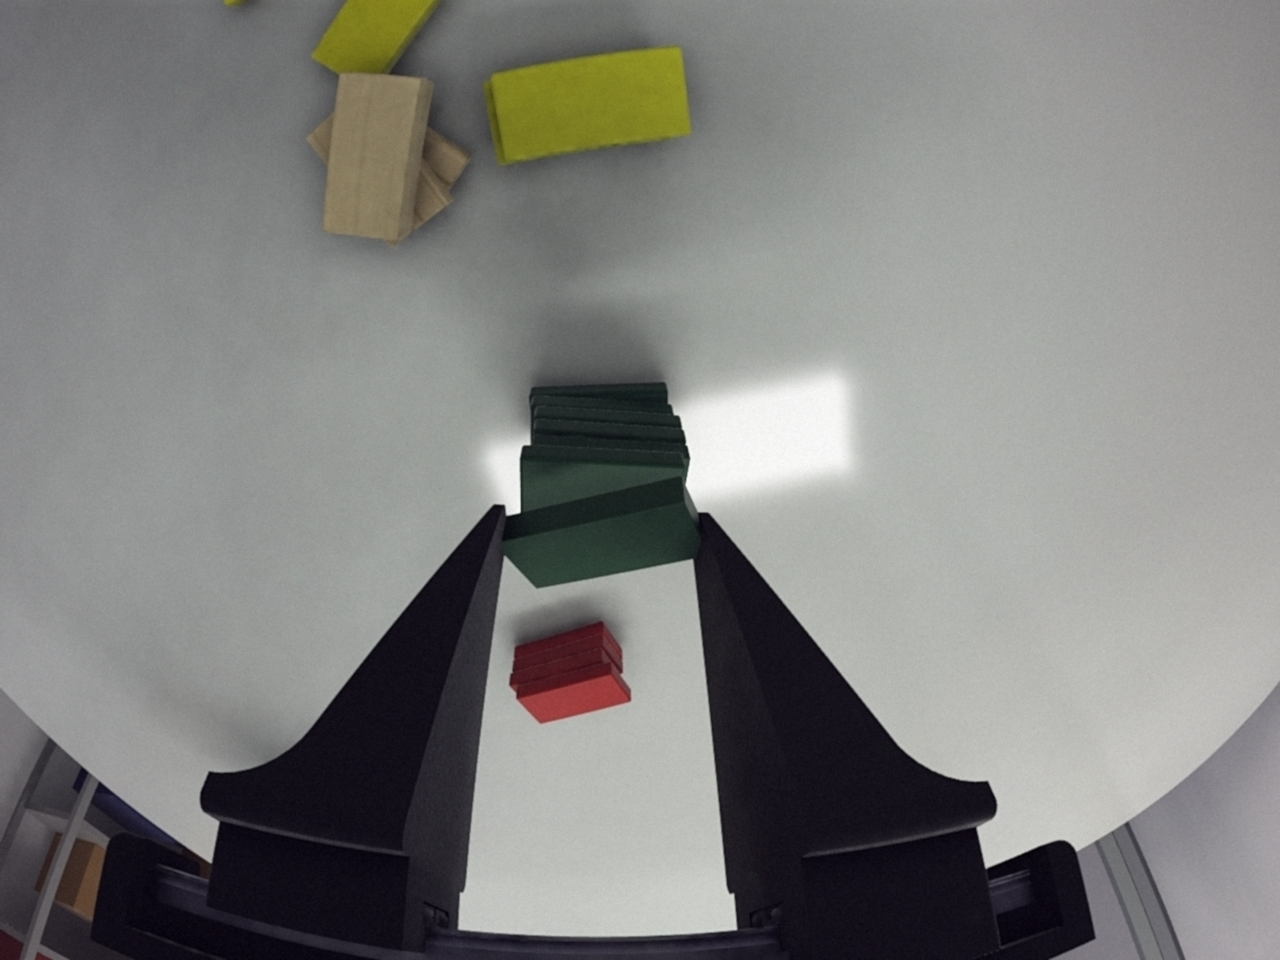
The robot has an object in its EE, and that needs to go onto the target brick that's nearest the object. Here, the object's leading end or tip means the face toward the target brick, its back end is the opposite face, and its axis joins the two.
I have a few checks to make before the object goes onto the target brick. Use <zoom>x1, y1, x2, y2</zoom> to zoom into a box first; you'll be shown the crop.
<zoom>420, 290, 780, 650</zoom>
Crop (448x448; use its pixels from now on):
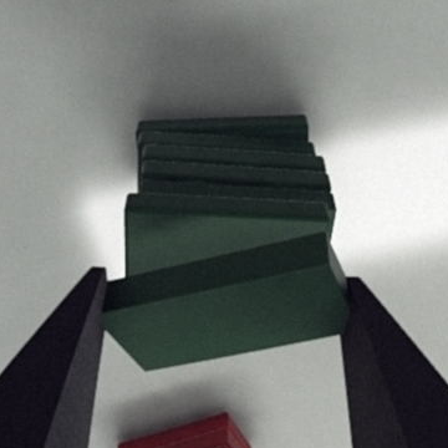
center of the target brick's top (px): [224, 256]
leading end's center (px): [227, 291]
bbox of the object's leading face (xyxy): [94, 229, 356, 342]
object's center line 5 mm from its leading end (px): [226, 315]
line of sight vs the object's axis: 54.9°
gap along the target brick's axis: 23 mm
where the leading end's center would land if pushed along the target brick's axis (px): [226, 219]

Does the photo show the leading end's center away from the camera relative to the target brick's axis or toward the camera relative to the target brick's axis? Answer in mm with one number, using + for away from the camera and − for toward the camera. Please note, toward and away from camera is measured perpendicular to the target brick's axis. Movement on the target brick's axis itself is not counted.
-9

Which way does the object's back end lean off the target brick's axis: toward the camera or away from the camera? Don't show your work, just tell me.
away

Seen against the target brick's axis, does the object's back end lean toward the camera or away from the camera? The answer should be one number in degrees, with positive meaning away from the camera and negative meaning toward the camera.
16.0

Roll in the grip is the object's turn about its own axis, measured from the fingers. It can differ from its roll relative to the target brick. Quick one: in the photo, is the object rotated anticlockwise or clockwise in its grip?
It's rotated anticlockwise in its grip.

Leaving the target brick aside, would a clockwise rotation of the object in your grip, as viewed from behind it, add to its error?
No

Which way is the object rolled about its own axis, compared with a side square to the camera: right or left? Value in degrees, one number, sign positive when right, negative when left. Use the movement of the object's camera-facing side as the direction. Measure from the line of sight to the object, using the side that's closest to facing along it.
-21.5

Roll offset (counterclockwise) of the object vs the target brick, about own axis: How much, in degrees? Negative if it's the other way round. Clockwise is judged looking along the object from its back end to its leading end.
24.6

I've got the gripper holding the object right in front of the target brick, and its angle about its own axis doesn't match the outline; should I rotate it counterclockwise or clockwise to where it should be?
Rotate it 24.6° clockwise.
